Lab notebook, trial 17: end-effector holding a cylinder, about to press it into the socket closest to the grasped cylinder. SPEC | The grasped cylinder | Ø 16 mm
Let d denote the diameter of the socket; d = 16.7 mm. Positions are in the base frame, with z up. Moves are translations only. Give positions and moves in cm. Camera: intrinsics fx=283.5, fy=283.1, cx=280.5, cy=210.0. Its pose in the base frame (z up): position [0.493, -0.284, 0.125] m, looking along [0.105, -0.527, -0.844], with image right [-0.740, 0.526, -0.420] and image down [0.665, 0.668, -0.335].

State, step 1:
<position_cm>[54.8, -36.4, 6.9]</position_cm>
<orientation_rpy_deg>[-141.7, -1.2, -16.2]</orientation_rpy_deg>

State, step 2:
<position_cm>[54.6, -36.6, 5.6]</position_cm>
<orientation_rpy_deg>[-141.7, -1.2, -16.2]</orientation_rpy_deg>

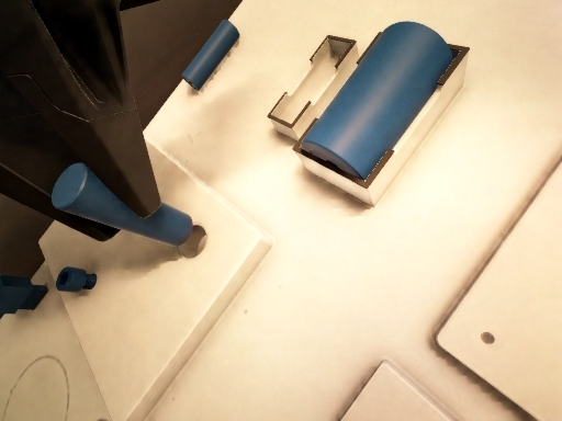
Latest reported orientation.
[-141.7, -1.2, -16.2]
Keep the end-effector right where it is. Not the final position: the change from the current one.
[0.0, 0.0, 0.0]
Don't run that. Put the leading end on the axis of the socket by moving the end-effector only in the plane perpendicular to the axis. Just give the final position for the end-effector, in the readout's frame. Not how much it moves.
[54.9, -36.5, 5.6]
